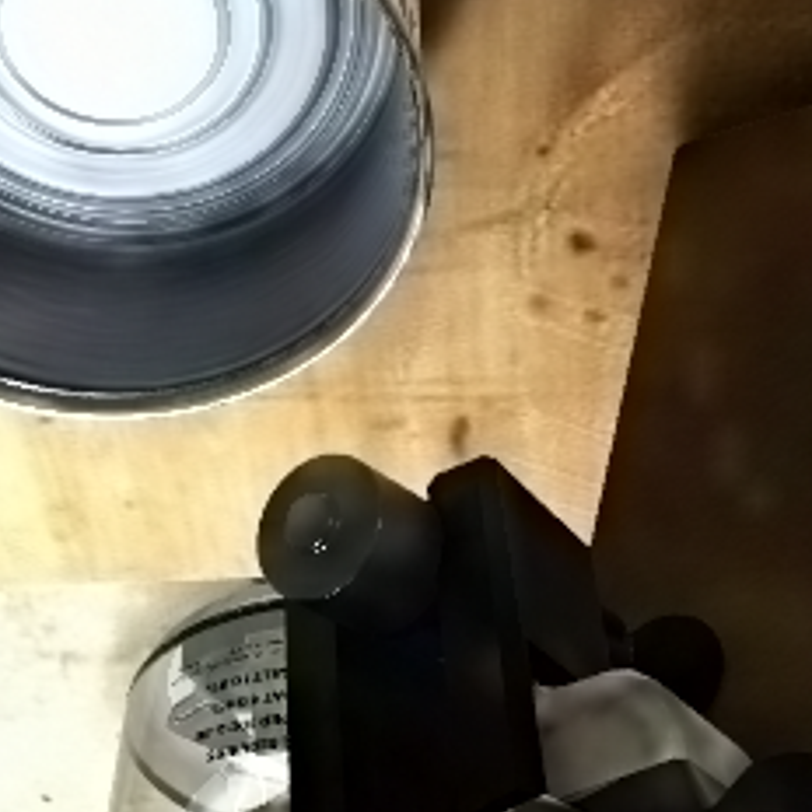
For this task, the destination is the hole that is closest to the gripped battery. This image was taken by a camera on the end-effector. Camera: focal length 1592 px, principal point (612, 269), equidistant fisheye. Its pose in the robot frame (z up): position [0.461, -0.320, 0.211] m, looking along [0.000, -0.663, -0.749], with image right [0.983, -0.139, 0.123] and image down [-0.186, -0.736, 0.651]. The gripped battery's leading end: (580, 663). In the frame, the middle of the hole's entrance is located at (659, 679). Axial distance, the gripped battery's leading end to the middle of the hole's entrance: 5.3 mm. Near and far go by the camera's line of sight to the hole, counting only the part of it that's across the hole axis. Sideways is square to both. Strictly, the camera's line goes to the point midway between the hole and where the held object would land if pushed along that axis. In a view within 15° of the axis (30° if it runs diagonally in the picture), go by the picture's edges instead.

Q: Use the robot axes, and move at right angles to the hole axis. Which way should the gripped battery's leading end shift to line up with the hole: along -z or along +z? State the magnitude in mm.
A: 2.7 mm +z

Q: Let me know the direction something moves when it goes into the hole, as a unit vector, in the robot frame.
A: [0.41, -0.91, 0.00]

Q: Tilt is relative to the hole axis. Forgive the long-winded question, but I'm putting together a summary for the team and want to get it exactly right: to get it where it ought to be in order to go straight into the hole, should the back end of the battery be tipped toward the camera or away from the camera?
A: Away

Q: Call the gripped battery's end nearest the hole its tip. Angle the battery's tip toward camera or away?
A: toward

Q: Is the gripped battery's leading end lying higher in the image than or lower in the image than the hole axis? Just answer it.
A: Lower

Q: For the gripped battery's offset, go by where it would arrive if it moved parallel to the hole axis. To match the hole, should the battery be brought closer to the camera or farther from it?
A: Closer

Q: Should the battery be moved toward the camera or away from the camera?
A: toward the camera

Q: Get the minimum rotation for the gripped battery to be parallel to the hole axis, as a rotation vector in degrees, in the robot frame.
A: [-12, -5, 2]
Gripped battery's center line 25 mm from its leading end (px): (460, 601)
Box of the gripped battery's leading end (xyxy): [526, 603, 635, 723]
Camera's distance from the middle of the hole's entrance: 18.0 cm
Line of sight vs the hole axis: 41°
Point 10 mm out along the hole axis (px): (612, 640)
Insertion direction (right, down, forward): [0.53, 0.60, 0.61]
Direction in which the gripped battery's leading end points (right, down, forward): [0.46, 0.44, 0.77]
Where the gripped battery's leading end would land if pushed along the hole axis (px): (605, 683)
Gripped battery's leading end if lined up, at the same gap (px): (634, 659)
